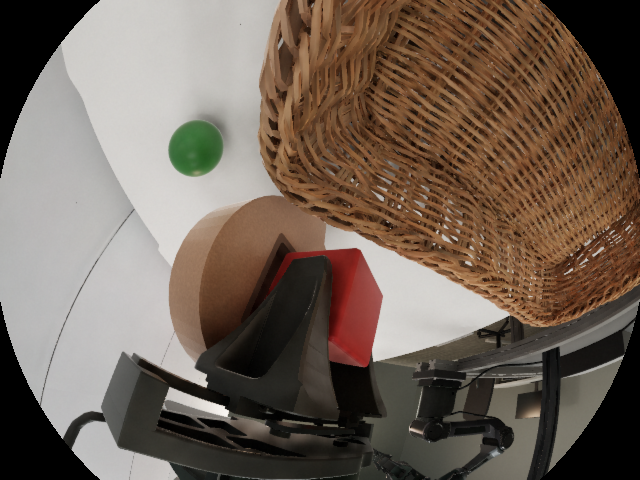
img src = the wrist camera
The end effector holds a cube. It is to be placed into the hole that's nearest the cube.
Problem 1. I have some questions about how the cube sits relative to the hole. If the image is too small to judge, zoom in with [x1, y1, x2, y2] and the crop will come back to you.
[180, 200, 390, 410]
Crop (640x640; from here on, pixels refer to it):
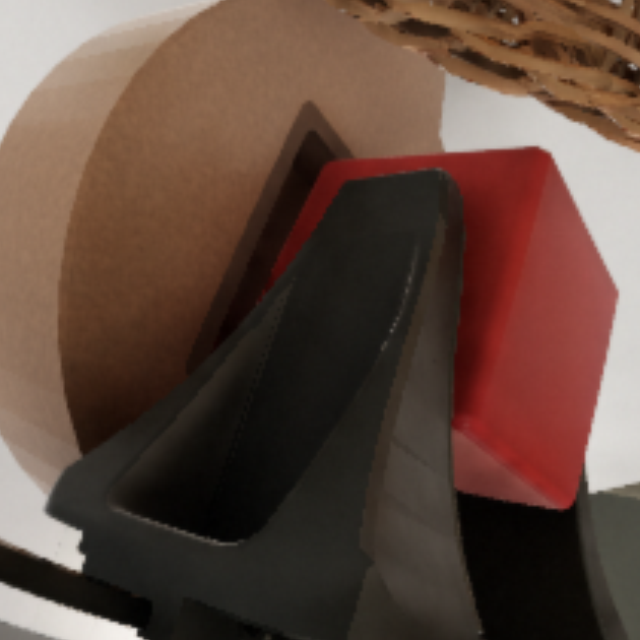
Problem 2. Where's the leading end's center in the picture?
(342, 323)
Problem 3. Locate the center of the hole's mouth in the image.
(330, 298)
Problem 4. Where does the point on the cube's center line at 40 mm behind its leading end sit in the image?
(517, 337)
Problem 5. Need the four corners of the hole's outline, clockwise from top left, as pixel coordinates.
(310, 123), (414, 253), (351, 448), (206, 362)
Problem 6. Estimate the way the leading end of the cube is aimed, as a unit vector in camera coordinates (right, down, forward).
[-0.84, 0.09, 0.53]
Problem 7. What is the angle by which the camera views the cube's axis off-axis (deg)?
51°
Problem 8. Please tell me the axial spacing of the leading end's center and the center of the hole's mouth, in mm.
3.9 mm
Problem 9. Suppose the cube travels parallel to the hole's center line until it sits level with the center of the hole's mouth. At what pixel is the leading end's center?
(327, 321)
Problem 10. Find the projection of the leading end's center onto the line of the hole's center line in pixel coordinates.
(345, 300)
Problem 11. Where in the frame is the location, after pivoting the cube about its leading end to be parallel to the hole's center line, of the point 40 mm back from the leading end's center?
(524, 341)
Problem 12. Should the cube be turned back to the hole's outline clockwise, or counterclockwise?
counterclockwise
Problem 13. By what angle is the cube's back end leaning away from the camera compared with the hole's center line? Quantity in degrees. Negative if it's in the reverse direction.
-5
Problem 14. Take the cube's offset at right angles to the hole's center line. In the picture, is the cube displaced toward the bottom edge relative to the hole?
Yes
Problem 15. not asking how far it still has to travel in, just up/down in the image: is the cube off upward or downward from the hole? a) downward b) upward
a
